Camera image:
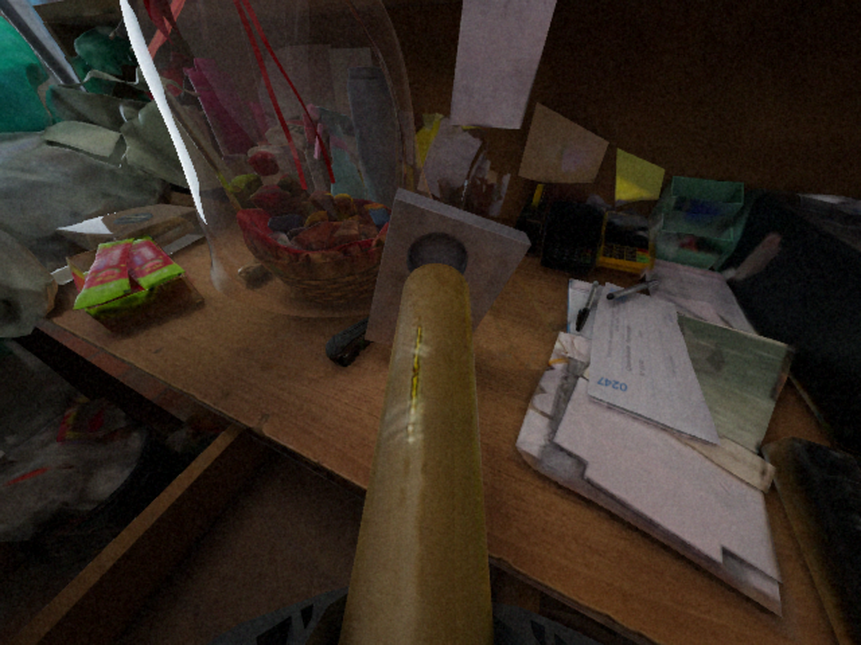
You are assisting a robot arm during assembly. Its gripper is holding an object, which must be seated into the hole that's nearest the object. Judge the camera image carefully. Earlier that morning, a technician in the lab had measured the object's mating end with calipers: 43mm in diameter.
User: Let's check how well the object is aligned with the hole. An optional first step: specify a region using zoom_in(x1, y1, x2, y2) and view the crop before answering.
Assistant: zoom_in(180, 160, 590, 570)
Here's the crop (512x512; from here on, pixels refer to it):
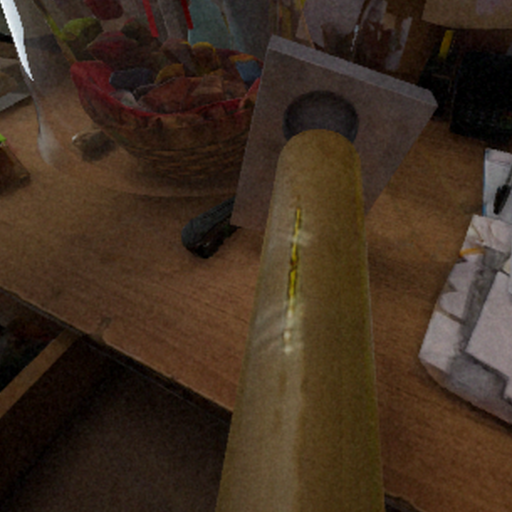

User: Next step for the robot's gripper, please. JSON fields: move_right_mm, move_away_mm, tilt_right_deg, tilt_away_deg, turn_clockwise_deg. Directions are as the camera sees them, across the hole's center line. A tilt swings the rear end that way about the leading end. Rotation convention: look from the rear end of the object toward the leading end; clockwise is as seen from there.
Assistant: {"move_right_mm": -0.2, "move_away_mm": 0.8, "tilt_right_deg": 1, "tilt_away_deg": -6, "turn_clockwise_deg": 0}
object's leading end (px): [319, 160]
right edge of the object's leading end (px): [357, 162]
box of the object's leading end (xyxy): [282, 129, 357, 186]
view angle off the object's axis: 42 deg
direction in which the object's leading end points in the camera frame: [0.05, -0.76, 0.64]
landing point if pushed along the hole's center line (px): [320, 126]
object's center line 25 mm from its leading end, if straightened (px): [318, 192]
